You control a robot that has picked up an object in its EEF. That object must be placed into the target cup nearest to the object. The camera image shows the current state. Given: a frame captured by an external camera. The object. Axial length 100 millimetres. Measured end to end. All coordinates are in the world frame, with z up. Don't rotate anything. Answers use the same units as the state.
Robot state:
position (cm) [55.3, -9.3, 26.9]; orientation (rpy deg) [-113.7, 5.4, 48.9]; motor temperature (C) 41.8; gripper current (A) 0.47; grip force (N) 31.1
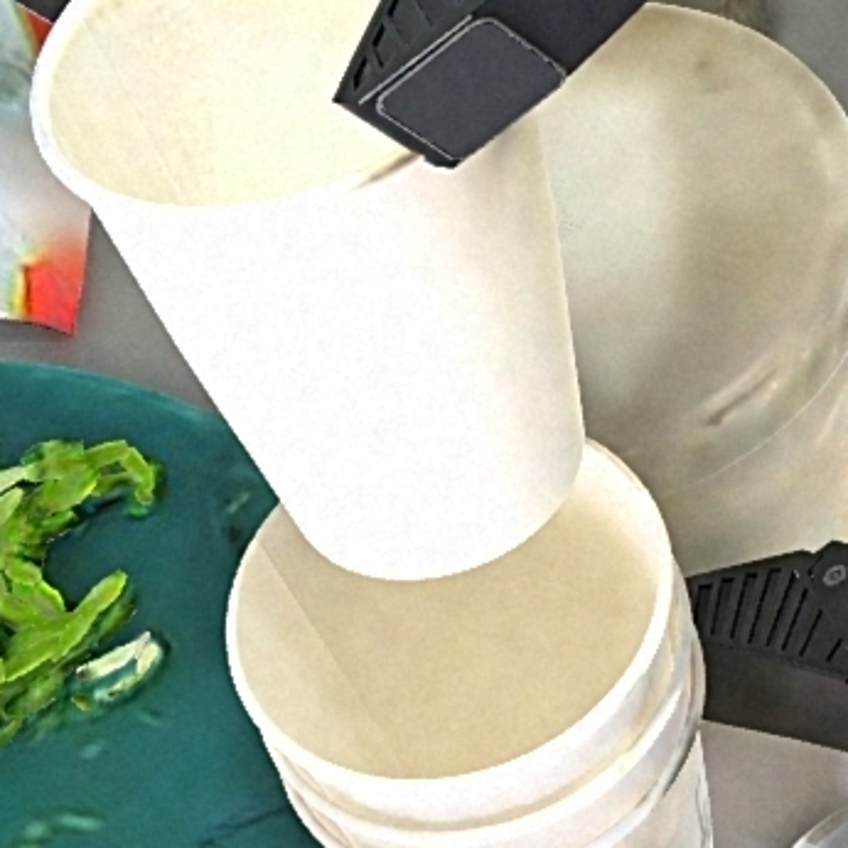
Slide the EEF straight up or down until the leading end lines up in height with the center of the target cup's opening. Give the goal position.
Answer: [55.3, -9.3, 25.0]

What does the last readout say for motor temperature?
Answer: 41.8 C

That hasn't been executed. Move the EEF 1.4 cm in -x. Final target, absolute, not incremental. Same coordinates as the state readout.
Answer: [53.9, -9.3, 26.9]
